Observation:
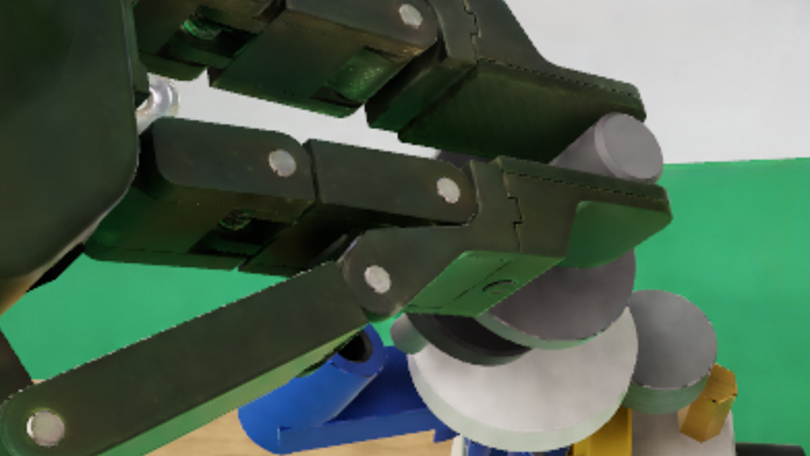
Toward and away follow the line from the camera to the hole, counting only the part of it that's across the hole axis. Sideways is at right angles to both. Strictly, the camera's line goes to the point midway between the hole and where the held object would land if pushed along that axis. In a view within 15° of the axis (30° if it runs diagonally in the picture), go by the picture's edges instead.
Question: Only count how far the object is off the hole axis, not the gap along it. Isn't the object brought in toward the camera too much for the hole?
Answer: No
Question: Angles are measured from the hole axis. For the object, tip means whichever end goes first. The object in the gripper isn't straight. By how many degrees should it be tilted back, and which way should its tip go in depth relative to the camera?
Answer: 13°, tip toward the camera
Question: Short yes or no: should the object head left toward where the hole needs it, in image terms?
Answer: Yes
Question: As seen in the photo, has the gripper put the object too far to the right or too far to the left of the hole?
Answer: It has put it too far to the right.
